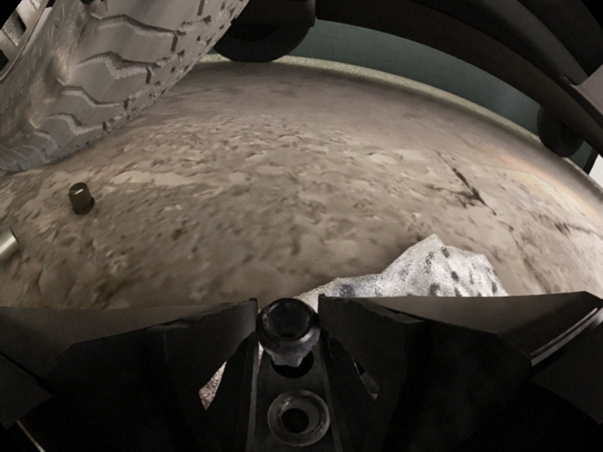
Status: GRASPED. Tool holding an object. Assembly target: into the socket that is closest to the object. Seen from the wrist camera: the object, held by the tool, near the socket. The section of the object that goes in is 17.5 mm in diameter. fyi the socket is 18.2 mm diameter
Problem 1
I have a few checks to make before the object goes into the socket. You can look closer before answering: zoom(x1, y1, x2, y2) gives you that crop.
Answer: zoom(240, 310, 340, 410)
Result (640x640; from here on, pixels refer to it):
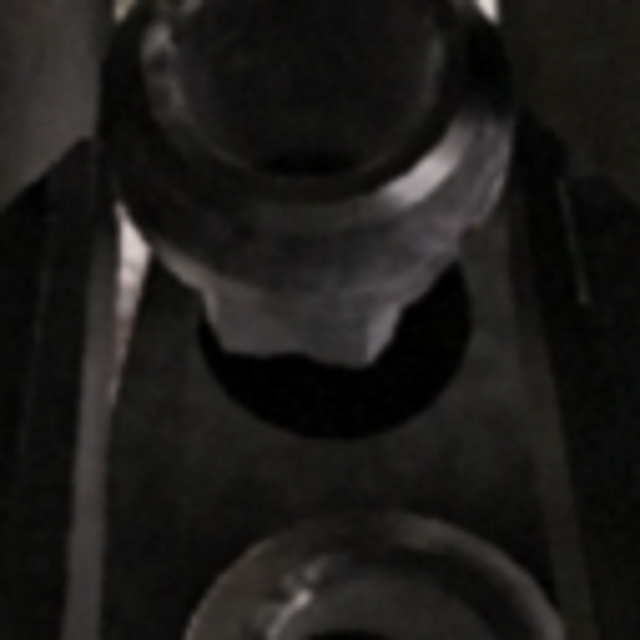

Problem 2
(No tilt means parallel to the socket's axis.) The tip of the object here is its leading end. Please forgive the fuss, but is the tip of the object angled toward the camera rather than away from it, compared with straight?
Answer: No

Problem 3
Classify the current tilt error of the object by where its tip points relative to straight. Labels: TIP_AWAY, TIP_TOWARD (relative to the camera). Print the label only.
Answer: TIP_AWAY

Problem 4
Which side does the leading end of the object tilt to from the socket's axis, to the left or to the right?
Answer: Right

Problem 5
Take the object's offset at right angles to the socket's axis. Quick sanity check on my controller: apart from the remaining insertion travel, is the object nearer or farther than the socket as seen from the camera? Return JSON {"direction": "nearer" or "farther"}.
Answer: {"direction": "farther"}

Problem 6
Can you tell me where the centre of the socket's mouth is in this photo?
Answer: (332, 310)

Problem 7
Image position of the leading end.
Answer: (309, 252)

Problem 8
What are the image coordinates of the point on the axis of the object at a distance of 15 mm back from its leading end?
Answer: (307, 162)

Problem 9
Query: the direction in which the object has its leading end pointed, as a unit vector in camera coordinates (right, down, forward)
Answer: [-0.04, 0.75, 0.66]

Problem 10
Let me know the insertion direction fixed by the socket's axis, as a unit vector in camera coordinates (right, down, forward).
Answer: [-0.12, 0.75, 0.65]

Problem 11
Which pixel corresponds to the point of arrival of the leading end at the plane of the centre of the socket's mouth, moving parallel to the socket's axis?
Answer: (303, 280)

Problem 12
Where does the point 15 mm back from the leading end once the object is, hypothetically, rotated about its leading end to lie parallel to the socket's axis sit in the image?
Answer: (329, 160)
